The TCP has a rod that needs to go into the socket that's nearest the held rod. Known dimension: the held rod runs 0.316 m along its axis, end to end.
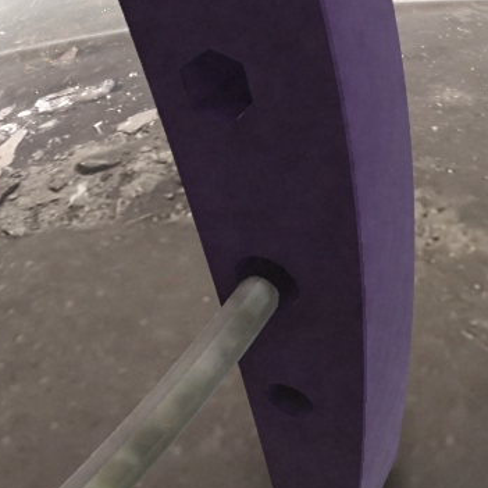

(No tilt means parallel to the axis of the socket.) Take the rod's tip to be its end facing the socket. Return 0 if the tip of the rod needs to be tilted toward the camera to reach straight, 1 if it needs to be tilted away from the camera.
1
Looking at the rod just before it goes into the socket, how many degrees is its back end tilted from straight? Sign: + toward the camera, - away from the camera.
-4°
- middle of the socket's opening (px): (266,284)
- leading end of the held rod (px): (265,286)
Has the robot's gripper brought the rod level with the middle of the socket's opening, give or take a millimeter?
yes
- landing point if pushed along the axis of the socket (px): (266,283)
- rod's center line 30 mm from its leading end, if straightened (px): (160,423)
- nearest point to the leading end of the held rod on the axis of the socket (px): (264,286)
